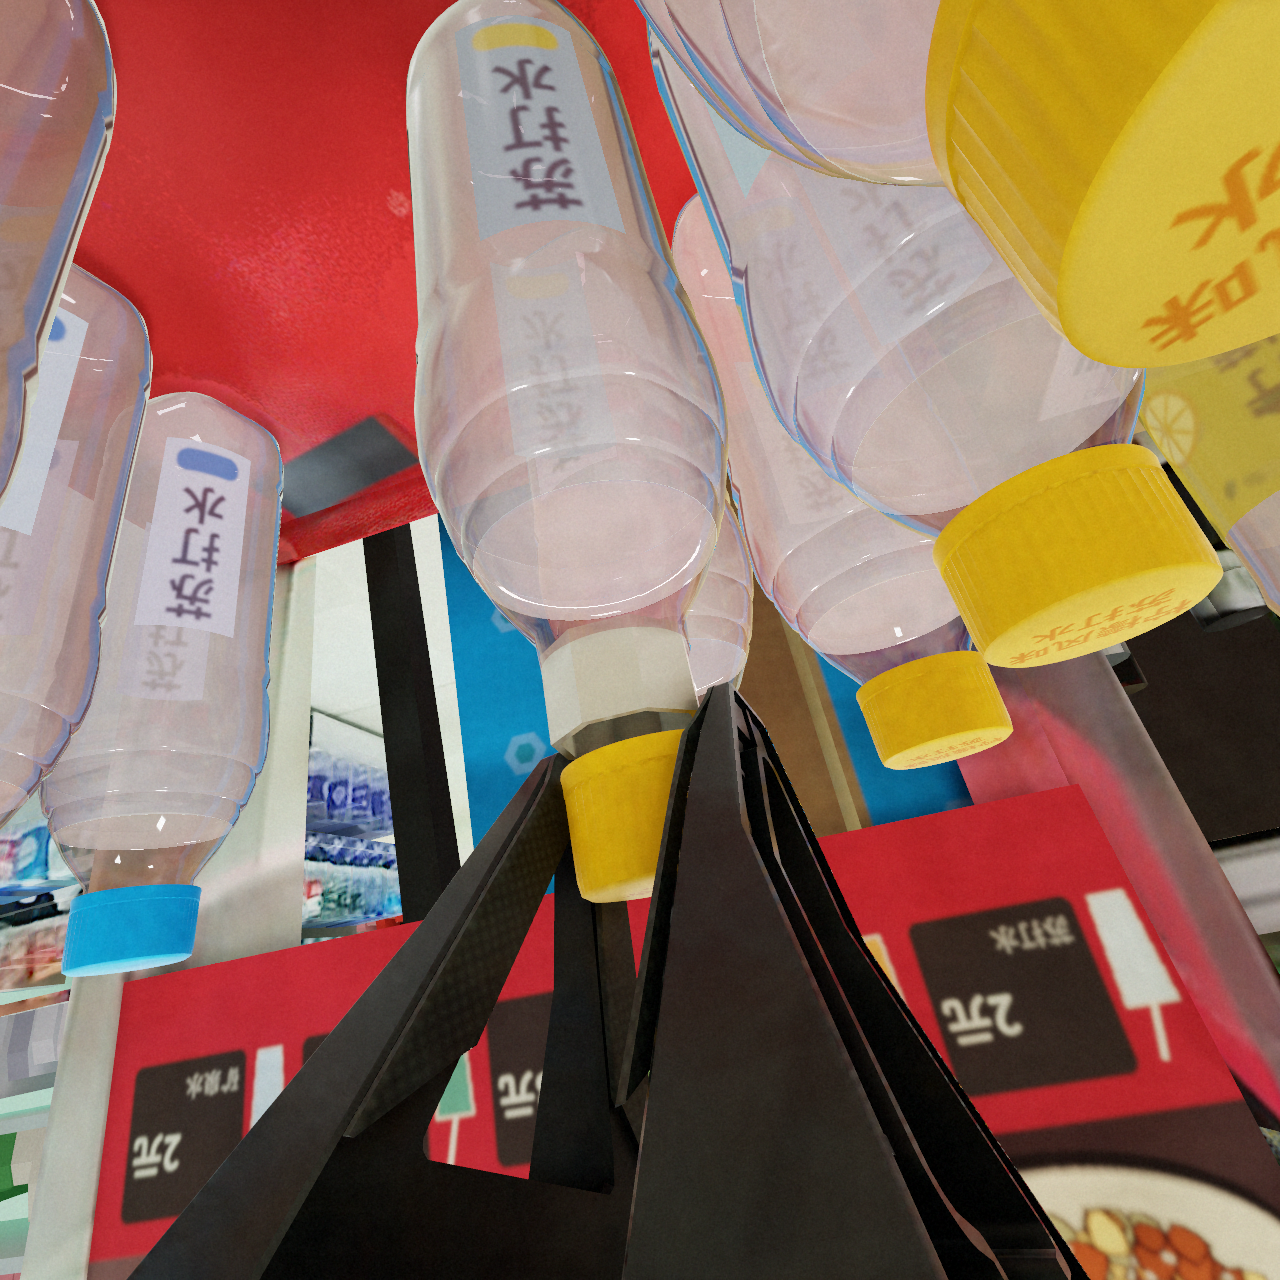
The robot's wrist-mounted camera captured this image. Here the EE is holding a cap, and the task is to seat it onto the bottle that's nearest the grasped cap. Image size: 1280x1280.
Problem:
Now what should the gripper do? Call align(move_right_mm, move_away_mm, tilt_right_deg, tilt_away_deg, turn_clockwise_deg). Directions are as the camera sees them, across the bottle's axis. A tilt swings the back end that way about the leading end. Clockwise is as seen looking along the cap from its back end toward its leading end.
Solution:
align(-3.2, -2.5, 0, 1, 0)
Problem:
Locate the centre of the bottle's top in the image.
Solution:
(630, 736)
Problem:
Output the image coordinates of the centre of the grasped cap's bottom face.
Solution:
(655, 762)
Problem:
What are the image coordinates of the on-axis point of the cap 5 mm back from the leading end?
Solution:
(661, 792)
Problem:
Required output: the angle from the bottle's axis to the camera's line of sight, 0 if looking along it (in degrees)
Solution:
73°
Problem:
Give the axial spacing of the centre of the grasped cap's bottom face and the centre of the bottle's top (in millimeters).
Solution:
4.4 mm
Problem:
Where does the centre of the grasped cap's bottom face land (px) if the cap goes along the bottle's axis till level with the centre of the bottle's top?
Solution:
(650, 737)
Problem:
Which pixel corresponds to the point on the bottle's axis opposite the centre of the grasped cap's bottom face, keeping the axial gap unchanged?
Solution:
(635, 762)
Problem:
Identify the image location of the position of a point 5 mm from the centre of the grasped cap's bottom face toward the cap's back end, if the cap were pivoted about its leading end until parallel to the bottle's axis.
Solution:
(661, 792)
